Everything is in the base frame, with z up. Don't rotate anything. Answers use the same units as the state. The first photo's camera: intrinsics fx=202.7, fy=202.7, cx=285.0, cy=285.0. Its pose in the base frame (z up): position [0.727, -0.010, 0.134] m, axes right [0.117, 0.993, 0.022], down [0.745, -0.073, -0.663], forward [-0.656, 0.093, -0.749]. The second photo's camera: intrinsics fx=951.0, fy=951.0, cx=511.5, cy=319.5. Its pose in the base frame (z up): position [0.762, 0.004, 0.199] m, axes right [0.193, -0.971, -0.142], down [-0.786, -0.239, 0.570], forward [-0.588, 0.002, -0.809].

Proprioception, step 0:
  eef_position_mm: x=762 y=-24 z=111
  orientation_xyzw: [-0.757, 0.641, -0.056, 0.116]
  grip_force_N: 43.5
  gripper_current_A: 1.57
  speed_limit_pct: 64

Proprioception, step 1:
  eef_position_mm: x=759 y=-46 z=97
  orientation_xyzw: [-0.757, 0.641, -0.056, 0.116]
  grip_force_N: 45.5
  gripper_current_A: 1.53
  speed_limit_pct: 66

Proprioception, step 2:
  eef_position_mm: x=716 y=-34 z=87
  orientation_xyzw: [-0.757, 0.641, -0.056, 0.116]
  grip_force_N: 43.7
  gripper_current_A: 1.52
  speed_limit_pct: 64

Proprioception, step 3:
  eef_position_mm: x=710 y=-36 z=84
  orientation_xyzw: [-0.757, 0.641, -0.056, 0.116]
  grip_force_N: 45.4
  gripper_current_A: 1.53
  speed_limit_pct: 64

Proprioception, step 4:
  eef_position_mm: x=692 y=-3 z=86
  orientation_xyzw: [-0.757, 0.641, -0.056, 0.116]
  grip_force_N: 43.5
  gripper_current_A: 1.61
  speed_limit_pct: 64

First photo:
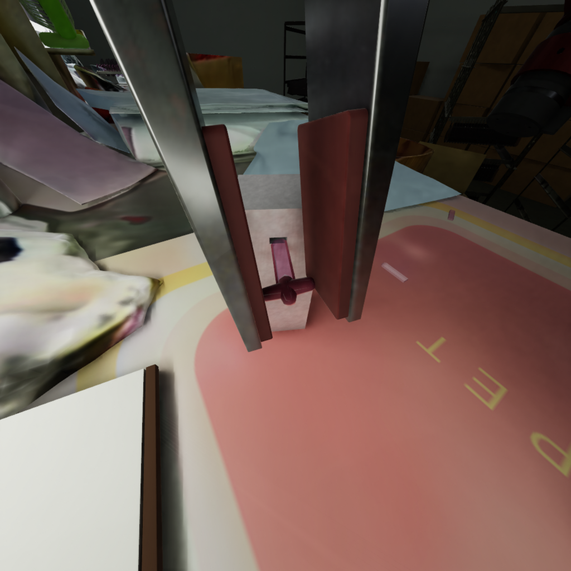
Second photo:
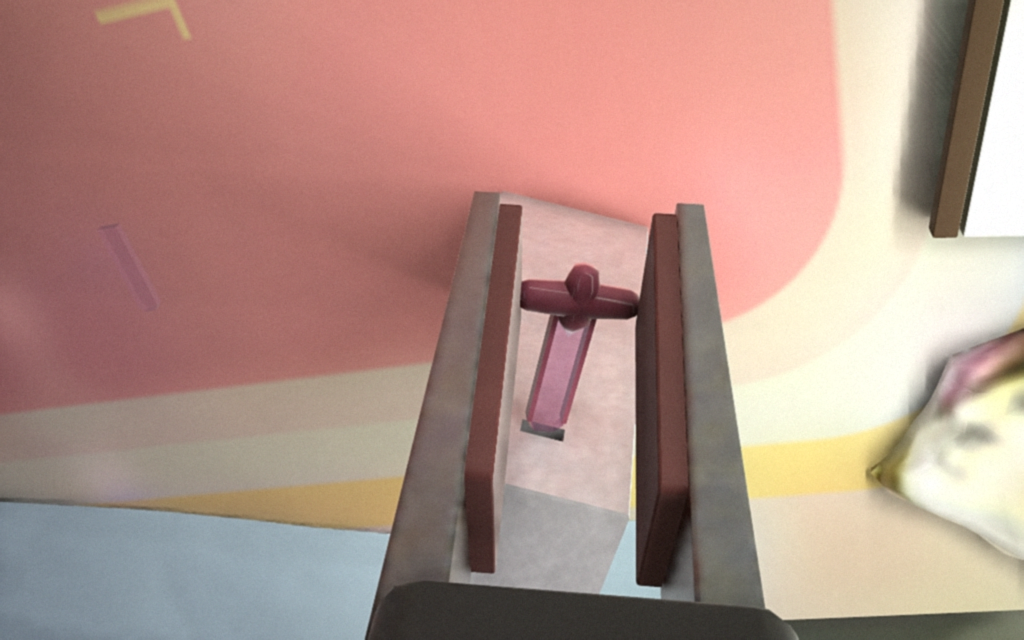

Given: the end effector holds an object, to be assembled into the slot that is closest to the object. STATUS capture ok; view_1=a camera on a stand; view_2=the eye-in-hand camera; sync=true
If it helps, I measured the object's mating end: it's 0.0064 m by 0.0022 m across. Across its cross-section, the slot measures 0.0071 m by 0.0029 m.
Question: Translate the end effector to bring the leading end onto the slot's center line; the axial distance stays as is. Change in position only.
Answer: x=0 y=0 z=0
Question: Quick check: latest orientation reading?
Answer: [-0.757, 0.641, -0.056, 0.116]
